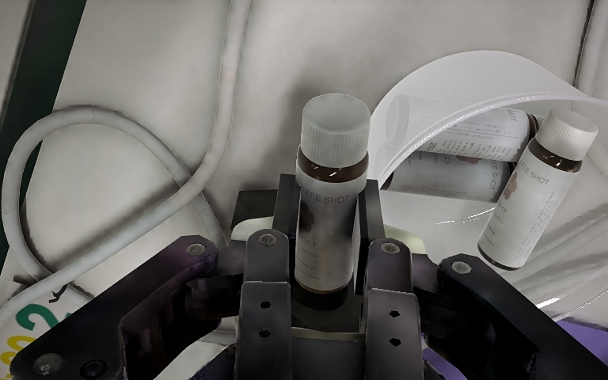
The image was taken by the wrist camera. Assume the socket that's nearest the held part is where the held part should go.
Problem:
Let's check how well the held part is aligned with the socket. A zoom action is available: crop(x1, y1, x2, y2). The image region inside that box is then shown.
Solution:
crop(220, 40, 560, 380)
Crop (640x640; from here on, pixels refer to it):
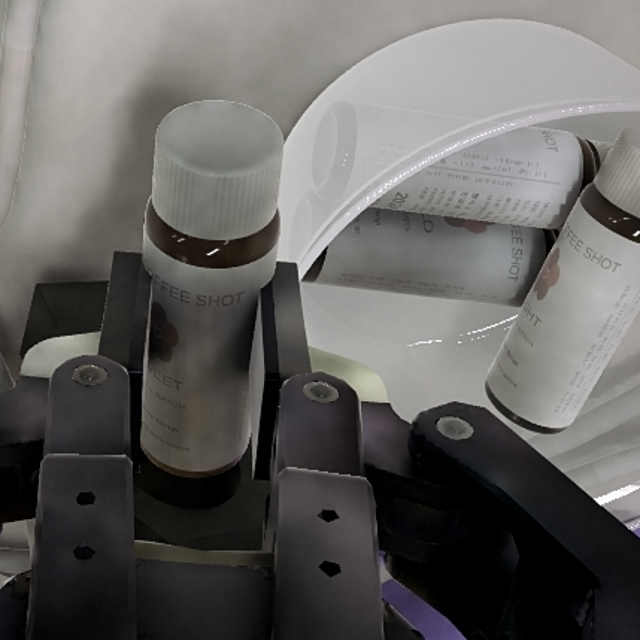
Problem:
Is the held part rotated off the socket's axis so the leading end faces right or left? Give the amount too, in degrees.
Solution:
Right, 9°
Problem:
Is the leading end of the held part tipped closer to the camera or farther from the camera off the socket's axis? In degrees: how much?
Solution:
Farther, 12°
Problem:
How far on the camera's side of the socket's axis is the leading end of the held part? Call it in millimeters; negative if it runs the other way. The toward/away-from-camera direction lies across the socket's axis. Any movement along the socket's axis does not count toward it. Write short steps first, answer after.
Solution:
Leading end at x=192, y=436, socket at x=180, y=461
Gap along the axis ≈ 11.6 mm
Pushed straight in, it lands at x=178, y=475
Its miss has a component of 13.4 px closer to the camera
Scale that way ≈ 3.1 px/mm
Offset = 13.4 / 3.1 = 4.3 mm
=> 4.3
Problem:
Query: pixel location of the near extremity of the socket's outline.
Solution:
x=165, y=503
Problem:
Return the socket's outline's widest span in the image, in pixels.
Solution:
127 px
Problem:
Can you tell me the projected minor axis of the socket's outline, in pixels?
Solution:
85 px
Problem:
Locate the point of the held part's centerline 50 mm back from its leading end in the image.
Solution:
x=209, y=260
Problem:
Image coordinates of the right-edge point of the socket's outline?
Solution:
x=240, y=484
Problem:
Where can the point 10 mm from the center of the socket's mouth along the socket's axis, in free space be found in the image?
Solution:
x=192, y=428
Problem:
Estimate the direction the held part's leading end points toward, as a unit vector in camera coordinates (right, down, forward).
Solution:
[-0.04, 0.73, 0.69]
